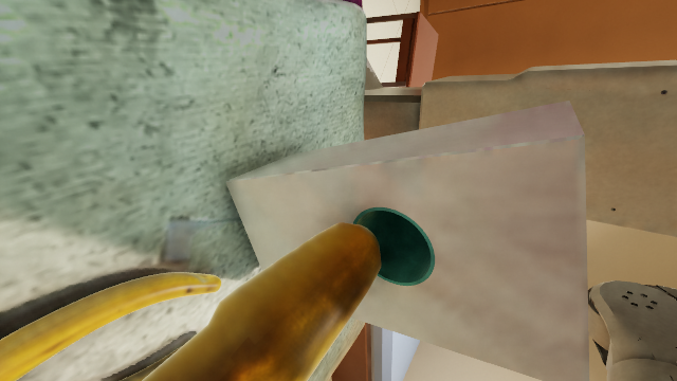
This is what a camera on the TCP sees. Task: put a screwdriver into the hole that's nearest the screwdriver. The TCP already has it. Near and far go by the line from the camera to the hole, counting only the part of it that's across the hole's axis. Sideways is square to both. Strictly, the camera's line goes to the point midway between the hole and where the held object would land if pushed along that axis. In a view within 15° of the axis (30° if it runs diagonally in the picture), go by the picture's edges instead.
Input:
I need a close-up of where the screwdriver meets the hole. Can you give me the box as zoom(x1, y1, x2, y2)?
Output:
zoom(200, 91, 490, 381)
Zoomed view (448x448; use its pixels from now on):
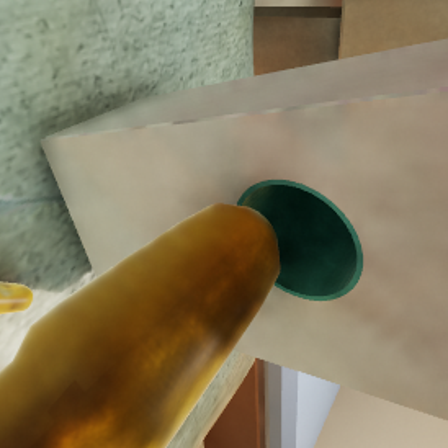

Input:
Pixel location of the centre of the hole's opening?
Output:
[292, 242]

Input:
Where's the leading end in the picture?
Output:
[256, 227]

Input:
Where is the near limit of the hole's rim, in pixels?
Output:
[328, 205]

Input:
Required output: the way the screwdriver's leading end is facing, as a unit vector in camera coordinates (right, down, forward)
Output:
[0.67, -0.50, 0.55]

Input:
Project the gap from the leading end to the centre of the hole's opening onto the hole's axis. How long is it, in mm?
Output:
4.7 mm

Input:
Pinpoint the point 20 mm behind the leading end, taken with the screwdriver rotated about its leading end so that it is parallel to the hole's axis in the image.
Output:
[195, 289]

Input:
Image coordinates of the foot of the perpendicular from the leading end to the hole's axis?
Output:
[282, 254]

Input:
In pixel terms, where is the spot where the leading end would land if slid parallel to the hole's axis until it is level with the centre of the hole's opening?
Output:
[267, 216]

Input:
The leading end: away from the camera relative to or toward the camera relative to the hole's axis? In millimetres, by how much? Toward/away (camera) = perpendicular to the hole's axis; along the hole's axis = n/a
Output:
0.7 mm toward

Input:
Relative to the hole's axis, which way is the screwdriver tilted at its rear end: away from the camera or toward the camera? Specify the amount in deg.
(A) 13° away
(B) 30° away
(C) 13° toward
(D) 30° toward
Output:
A

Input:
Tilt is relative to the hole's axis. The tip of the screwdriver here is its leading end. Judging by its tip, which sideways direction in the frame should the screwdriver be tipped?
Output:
Left
